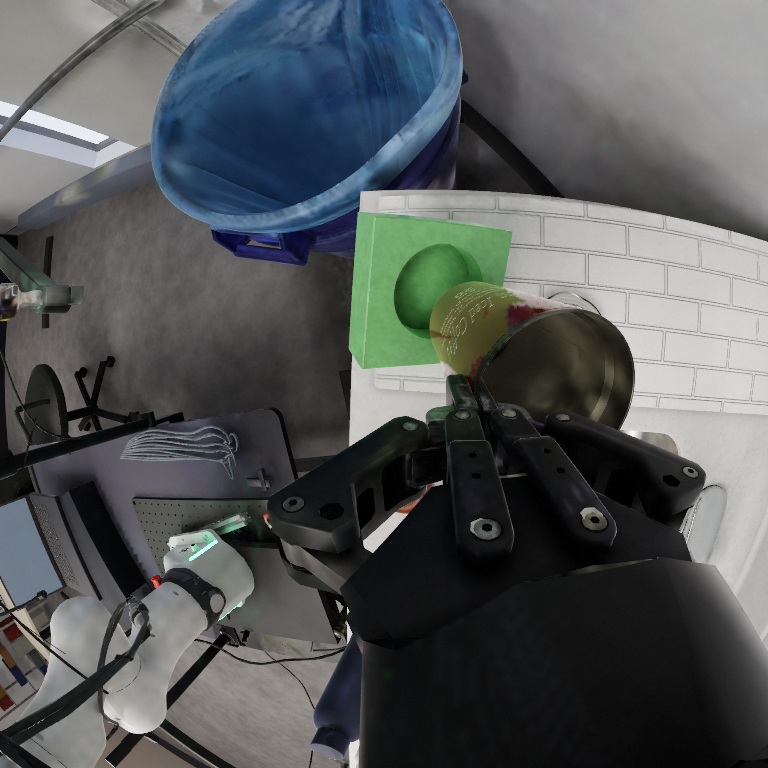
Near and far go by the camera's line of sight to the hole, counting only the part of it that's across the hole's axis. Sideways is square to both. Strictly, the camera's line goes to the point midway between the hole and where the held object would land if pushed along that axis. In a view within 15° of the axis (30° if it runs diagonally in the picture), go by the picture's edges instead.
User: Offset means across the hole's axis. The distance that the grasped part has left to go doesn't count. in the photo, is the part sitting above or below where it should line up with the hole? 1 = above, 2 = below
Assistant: 2
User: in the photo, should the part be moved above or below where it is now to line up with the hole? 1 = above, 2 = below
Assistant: 1
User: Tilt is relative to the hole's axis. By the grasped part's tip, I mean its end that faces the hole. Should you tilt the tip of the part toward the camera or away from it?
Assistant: toward
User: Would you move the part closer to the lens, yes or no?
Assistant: Yes
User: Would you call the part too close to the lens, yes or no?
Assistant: No
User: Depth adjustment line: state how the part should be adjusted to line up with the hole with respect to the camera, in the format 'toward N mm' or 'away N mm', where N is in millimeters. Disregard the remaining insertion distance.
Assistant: toward 31 mm
